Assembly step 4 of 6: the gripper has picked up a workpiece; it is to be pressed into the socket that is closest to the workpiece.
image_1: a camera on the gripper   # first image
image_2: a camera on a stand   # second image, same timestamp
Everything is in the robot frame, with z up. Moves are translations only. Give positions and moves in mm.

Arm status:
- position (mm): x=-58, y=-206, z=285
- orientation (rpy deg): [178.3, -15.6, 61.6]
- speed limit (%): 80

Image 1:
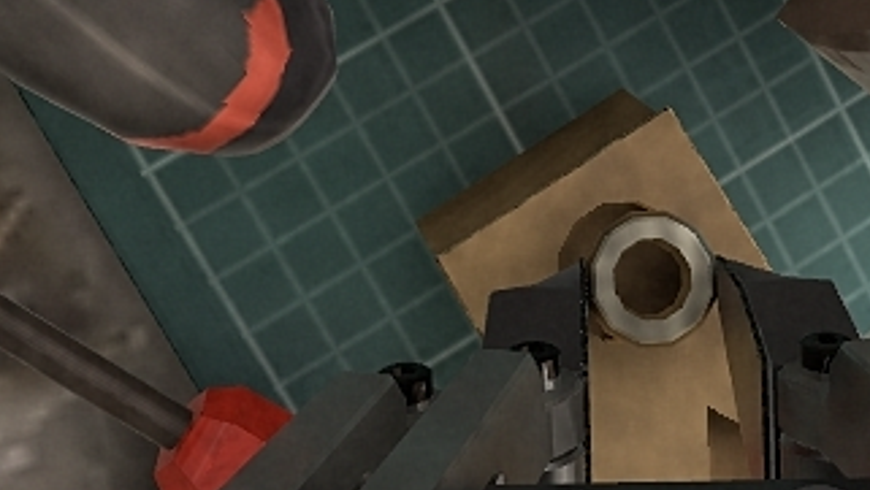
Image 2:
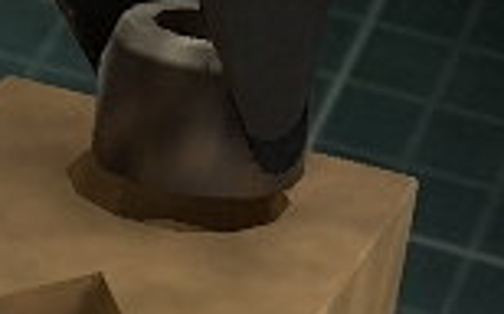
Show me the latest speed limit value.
80%
